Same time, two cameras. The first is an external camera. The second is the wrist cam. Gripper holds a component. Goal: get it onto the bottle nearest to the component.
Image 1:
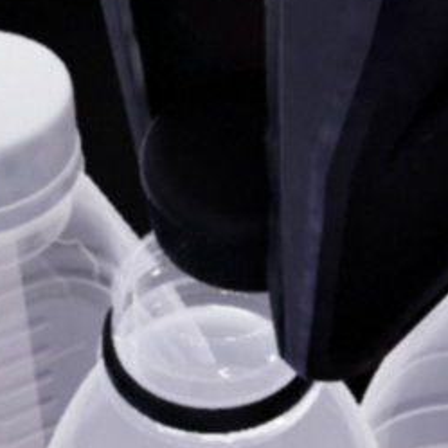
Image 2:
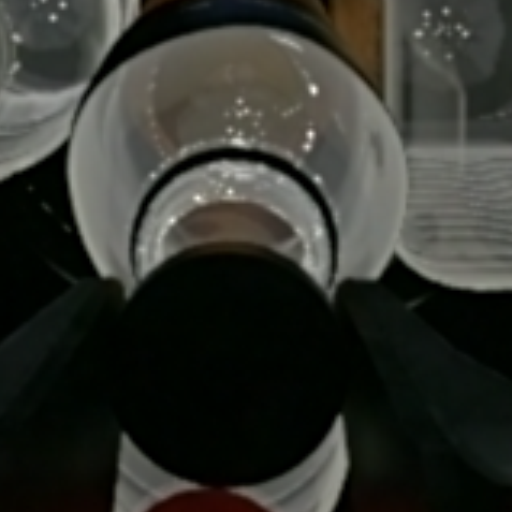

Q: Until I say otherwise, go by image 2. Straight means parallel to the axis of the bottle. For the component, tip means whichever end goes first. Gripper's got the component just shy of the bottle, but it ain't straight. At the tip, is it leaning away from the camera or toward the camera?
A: Away
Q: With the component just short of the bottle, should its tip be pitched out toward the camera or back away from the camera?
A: Out toward the camera
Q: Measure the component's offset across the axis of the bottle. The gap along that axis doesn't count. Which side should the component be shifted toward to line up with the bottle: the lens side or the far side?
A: the lens side
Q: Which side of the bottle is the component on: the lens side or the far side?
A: the far side
